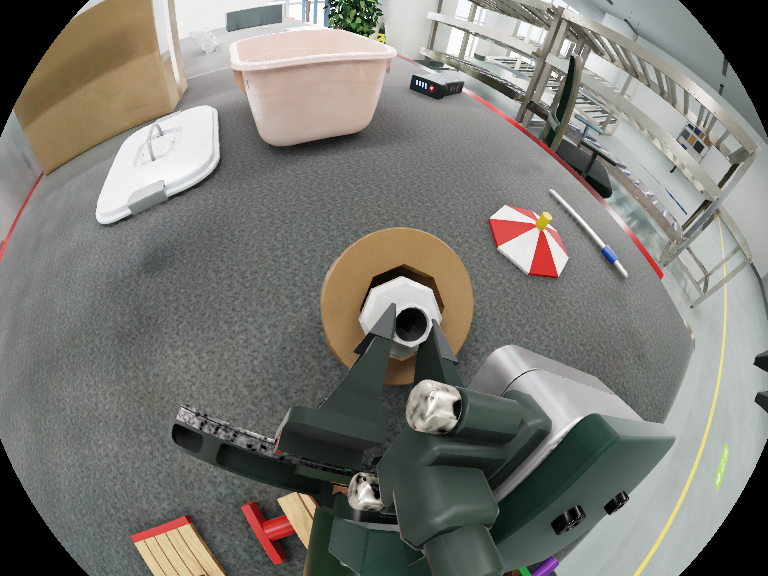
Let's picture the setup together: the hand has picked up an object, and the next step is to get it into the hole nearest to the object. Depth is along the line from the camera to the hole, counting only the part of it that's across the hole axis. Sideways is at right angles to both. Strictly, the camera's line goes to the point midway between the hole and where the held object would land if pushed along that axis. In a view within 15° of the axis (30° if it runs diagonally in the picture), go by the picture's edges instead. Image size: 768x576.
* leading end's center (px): (399, 318)
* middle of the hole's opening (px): (404, 308)
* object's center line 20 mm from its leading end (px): (410, 324)
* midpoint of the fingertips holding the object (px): (408, 319)
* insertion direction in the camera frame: [-0.24, -0.04, 0.97]
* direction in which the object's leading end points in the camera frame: [-0.22, -0.07, 0.97]
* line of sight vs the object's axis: 19°
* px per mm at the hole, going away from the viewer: 1.6
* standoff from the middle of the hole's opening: 3.3 mm
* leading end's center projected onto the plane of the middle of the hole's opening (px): (398, 317)
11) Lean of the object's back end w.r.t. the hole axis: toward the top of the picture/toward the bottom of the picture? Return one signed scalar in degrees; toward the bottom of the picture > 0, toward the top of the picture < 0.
+2
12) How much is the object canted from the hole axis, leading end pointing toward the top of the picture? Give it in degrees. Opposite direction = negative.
+2
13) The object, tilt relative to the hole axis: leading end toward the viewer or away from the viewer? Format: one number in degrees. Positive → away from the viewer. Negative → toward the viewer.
0
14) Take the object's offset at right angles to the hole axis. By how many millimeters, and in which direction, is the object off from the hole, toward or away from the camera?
1.4 mm toward the camera
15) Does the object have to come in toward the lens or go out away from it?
out
